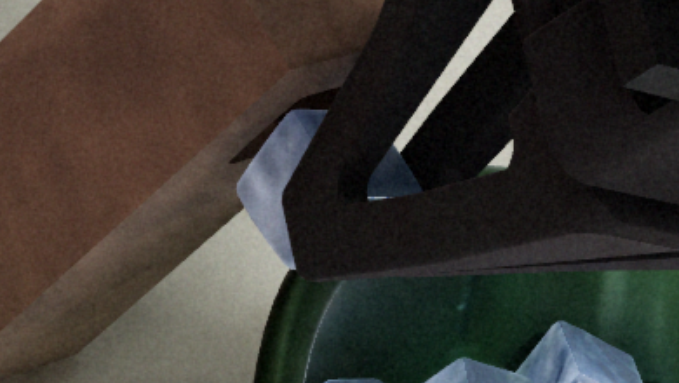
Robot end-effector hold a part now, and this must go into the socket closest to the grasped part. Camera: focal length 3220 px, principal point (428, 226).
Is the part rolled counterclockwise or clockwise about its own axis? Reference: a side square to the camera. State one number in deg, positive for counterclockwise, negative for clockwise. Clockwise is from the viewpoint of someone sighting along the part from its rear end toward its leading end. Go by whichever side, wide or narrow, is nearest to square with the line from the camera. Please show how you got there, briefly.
Across its leading end, its midline runs from (268, 184) to (331, 105)
Square to the camera, that would run from (250, 176) to (349, 113)
So it's rolled about 35° counterclockwise
Answer: 35
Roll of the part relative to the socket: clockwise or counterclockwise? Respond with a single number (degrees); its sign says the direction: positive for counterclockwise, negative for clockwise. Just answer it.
-1
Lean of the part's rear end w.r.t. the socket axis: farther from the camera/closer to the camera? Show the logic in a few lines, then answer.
If it were straight, the part would be seen about 78° from end-on
It's seen about 62° from end-on
Its rear end leans 78 - 62 = 16° closer to the camera, so its leading end points farther from the camera
Answer: closer
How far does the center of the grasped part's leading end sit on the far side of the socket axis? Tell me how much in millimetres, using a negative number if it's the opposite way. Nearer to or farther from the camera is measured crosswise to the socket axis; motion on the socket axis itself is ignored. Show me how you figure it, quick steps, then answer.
Leading end at (299, 145), socket at (299, 121)
Gap along the axis ≈ 3.6 mm
Pushed straight in, it lands at (287, 125)
Its miss has a component of 3.7 px closer to the camera
Scale that way ≈ 1.44 px/mm
Offset = 3.7 / 1.44 = 2.6 mm
Answer: -2.6
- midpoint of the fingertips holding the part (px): (341, 237)
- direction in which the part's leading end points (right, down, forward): [-0.49, -0.75, 0.44]
